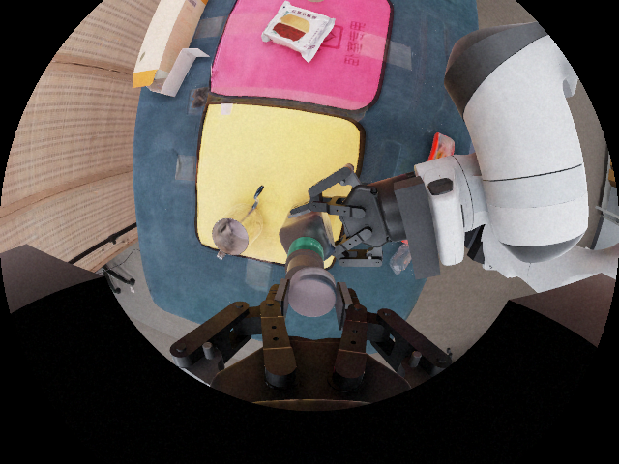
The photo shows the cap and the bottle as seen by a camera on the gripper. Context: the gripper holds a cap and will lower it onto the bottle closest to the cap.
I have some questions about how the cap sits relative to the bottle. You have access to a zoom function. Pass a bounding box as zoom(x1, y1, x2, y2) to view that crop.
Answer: zoom(260, 250, 360, 350)
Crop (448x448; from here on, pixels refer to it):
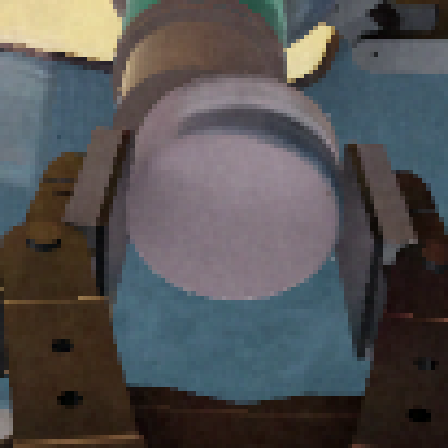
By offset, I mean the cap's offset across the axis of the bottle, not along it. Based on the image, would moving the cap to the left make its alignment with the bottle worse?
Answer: No
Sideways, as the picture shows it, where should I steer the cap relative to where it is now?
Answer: Further left
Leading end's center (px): [236, 160]
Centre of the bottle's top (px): [193, 137]
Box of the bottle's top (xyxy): [112, 67, 274, 200]
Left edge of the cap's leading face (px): [134, 151]
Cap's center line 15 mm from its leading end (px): [235, 206]
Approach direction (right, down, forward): [0.04, -0.36, 0.93]
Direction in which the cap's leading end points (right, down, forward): [0.03, -0.34, 0.94]
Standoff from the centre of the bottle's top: 3 mm
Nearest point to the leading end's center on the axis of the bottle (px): [191, 146]
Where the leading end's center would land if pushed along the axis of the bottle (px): [236, 150]
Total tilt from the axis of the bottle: 2 degrees
